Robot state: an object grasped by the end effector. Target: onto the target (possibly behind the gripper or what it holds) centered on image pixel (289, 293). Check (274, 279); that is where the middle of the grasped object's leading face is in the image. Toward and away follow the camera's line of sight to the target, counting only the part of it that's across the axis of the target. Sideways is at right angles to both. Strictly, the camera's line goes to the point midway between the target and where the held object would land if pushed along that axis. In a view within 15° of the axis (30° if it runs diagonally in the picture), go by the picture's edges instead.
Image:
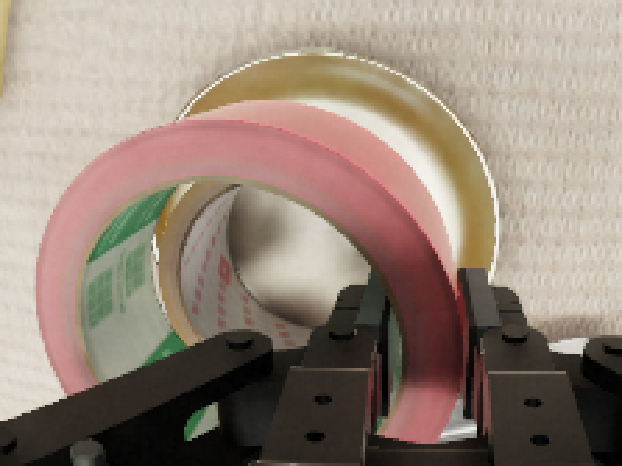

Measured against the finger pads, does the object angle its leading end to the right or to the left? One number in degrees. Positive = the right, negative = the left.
-0.4
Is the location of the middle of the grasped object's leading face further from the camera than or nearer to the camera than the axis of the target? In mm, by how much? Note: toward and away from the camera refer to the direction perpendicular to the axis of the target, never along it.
Nearer, 11.3 mm
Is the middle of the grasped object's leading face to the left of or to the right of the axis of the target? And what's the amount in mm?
Left, 6.3 mm
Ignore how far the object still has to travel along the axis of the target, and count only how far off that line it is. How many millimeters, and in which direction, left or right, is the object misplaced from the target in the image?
6.3 mm, left
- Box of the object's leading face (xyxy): [114, 100, 453, 425]
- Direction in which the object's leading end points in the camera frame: [0.03, -0.10, 0.99]
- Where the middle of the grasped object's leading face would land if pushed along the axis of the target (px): (288, 256)
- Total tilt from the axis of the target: 1.1°
